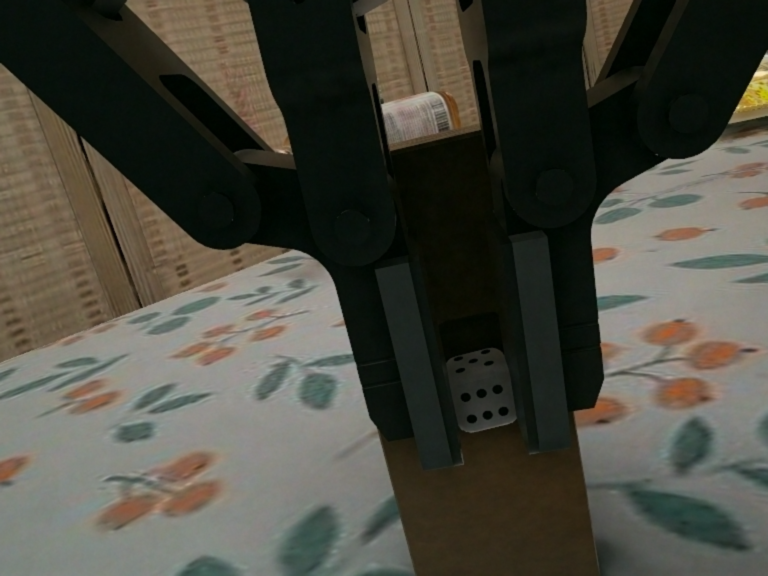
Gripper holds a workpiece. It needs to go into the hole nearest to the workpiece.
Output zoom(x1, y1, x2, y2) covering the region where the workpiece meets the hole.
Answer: zoom(350, 280, 570, 500)
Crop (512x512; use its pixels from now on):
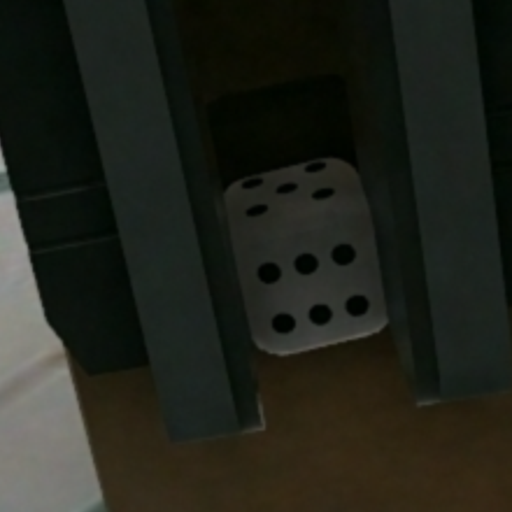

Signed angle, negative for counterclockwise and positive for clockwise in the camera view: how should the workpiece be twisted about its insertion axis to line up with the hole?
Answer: 4°

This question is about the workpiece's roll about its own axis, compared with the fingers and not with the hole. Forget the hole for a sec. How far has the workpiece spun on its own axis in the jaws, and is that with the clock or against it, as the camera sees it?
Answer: 5 degrees against the clock

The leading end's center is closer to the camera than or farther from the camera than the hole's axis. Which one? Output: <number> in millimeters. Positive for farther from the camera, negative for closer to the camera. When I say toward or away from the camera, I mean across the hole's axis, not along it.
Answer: 4.8
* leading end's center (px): [297, 222]
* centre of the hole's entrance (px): [287, 161]
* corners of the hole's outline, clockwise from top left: [189, 102], [356, 67], [384, 219], [222, 252]
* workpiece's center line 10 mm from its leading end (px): [310, 276]
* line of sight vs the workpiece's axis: 26°
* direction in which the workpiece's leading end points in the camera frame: [0.04, -0.30, 0.95]
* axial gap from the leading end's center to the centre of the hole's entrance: 1.9 mm
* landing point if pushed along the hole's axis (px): [294, 213]
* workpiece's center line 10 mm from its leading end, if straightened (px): [312, 275]
